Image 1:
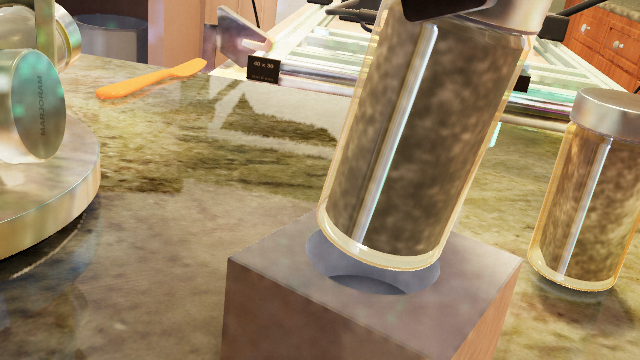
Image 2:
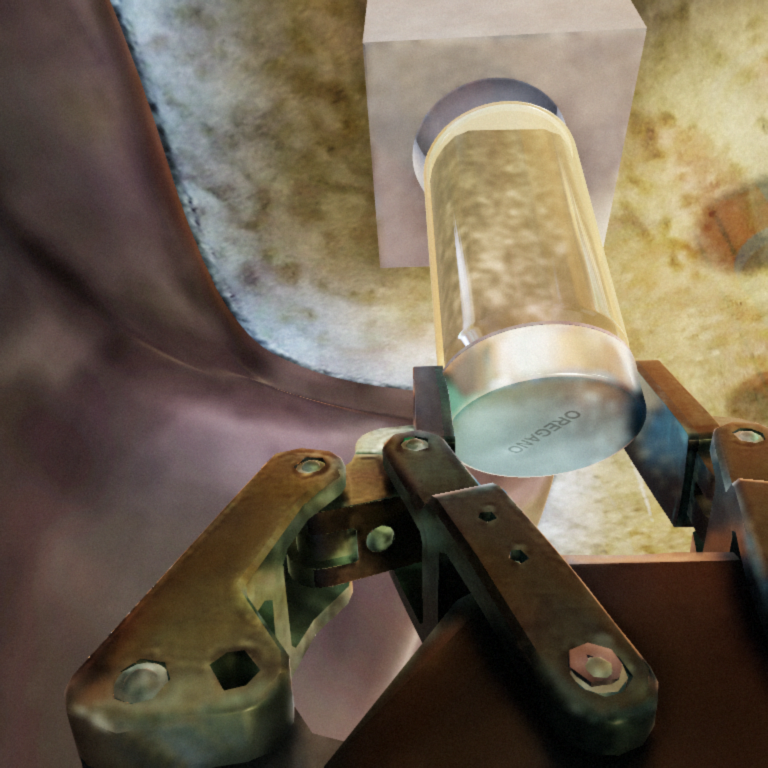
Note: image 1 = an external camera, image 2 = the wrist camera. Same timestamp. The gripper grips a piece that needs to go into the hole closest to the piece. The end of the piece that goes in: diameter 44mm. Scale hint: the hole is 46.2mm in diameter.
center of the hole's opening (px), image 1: (372,255)
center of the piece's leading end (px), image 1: (376,234)
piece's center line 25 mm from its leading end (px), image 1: (400,170)
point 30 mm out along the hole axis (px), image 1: (387,175)
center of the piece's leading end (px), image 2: (498,163)
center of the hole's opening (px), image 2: (489,154)
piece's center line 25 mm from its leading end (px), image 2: (507,222)
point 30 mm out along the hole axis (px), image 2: (498,210)
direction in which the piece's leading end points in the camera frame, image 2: [-0.02, -0.82, 0.57]
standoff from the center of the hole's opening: 7.0 mm
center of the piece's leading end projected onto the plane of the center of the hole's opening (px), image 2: (496,151)
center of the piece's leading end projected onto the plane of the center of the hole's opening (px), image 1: (373,252)
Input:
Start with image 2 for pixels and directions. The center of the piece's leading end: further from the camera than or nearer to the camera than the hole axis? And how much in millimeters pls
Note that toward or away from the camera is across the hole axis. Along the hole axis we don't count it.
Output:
0.5 mm nearer
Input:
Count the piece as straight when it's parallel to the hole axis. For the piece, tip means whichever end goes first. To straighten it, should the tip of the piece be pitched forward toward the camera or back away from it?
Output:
The tip should be pitched back away from the camera.
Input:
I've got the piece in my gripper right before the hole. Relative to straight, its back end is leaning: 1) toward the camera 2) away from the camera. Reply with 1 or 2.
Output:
2
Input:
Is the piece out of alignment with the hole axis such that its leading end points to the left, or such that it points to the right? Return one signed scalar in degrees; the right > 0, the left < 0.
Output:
0
